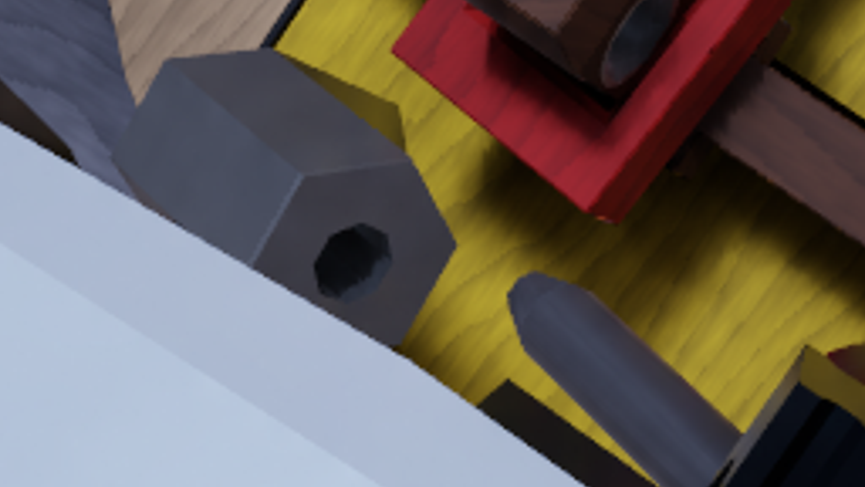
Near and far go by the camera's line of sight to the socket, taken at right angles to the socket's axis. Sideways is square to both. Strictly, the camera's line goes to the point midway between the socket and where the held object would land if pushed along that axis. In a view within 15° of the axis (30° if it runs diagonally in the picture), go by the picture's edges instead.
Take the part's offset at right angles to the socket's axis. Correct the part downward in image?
Yes
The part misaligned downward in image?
No
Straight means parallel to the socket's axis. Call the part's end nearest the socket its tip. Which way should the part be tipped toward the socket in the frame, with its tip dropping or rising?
dropping
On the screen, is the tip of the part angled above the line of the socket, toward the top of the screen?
Yes
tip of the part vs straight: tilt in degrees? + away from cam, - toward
-6.7°
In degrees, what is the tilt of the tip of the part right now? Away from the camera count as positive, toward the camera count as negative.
-6.7°
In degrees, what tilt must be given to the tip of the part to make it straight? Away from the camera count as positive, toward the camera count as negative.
+6.7°
